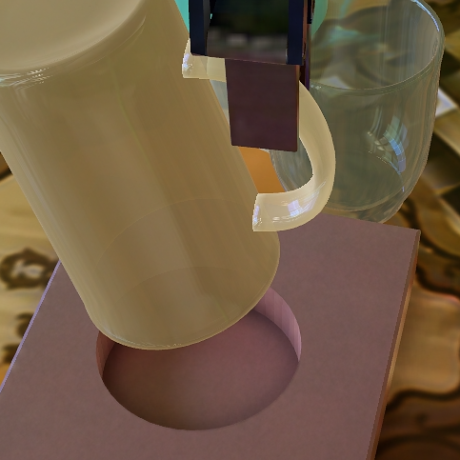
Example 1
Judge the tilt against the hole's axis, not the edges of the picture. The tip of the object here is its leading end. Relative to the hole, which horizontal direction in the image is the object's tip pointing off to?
Right
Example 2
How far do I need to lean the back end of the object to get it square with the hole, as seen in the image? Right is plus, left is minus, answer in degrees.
15°
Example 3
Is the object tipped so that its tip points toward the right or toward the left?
Its tip points toward the right.
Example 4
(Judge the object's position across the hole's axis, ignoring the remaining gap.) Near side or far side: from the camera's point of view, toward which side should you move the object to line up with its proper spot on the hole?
Near side
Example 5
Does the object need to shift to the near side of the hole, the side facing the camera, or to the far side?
near
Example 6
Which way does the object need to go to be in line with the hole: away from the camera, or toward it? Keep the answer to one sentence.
It needs to go toward the camera.
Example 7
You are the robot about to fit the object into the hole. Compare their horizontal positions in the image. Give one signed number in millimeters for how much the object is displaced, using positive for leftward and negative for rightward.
+4.1 mm
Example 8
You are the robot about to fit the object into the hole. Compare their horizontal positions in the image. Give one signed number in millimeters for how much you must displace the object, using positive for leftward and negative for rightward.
-4.1 mm
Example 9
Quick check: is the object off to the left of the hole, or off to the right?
It's off to the left.
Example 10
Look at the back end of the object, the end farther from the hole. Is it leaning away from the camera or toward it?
Away
